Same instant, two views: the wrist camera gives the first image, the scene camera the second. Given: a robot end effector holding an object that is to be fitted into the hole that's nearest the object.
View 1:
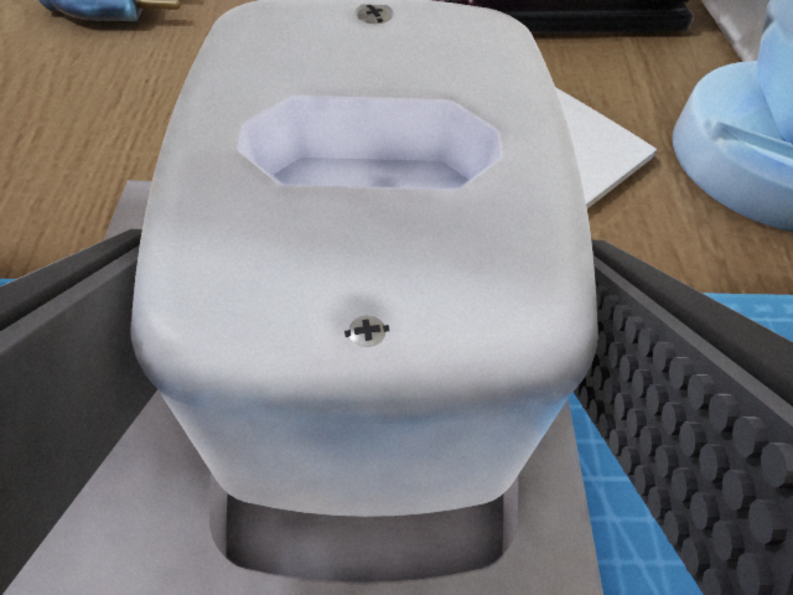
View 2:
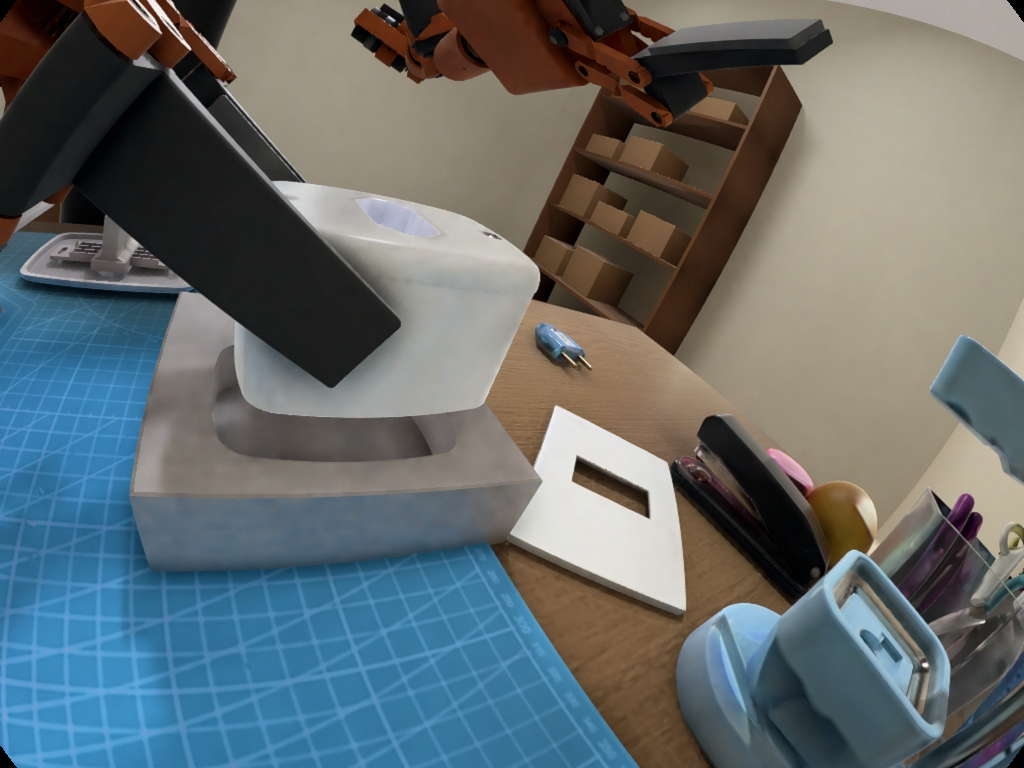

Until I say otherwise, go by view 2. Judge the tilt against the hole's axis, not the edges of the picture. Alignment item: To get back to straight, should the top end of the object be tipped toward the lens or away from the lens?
The top end should be tipped 2° away from the lens.
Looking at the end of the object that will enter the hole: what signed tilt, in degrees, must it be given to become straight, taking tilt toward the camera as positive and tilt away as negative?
2°
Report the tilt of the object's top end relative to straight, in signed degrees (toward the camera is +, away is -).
+2°
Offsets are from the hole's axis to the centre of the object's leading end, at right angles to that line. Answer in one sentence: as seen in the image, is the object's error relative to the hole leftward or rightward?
Its error is rightward.
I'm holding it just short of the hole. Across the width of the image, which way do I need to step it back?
To the left.
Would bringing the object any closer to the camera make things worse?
No
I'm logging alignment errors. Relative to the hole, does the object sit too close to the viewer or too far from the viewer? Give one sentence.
It sits too far from the viewer.
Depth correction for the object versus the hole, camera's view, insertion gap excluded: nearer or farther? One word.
nearer
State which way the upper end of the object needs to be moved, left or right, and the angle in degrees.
Right, 3 degrees
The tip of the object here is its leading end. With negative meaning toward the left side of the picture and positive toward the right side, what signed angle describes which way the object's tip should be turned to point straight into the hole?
-3°
